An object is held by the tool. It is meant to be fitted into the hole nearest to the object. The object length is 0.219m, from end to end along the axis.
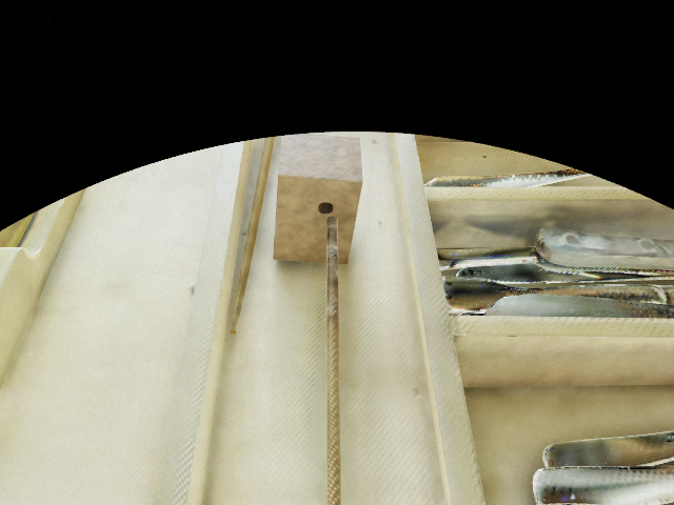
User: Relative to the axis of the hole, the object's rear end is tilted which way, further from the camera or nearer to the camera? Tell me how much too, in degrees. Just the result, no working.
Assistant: 1° nearer
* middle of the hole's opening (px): [325, 208]
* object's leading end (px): [332, 219]
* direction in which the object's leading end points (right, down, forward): [-0.01, -0.69, 0.72]
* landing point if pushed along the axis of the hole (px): [332, 209]
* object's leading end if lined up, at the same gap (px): [325, 217]
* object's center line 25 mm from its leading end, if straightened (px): [332, 256]
